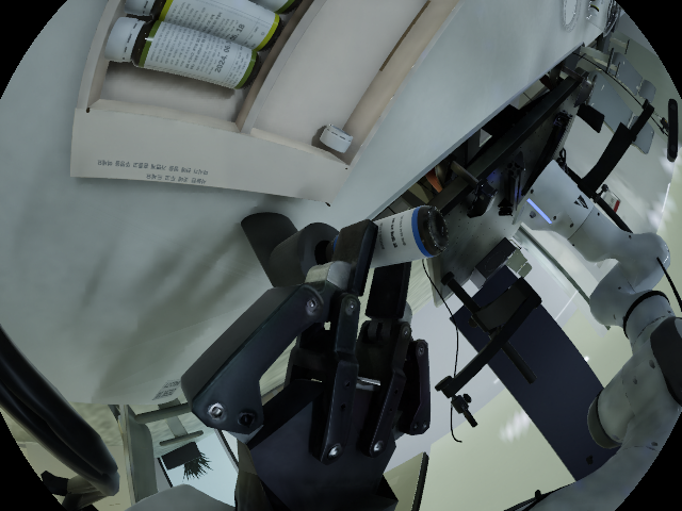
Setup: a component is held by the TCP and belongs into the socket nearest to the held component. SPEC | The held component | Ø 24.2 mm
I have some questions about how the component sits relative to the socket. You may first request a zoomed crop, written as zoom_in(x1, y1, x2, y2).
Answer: zoom_in(290, 160, 480, 350)
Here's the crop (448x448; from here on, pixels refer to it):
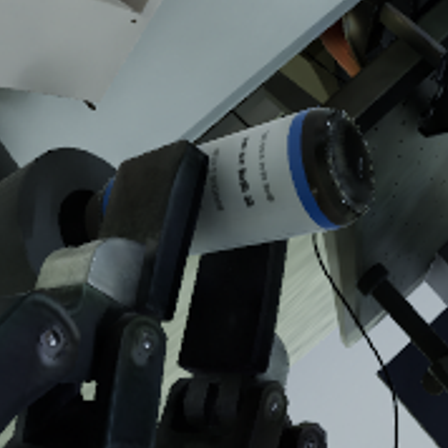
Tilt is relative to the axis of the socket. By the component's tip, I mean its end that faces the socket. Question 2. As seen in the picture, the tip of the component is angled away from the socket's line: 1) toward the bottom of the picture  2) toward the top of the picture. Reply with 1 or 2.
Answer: 2
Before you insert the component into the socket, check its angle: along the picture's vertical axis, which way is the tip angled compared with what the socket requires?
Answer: Up
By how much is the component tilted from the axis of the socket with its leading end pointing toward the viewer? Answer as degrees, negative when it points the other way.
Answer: -8
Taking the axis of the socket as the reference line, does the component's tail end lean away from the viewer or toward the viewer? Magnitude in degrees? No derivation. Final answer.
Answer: Toward, 8°
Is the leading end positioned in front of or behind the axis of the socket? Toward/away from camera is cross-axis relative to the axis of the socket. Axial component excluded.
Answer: In front
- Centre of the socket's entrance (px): [94, 231]
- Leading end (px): [111, 223]
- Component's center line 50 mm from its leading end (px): [267, 183]
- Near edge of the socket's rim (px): [64, 245]
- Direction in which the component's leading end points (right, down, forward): [-0.66, 0.17, 0.73]
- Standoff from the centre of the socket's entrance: 9 mm
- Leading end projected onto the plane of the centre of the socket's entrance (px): [90, 233]
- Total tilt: 10°
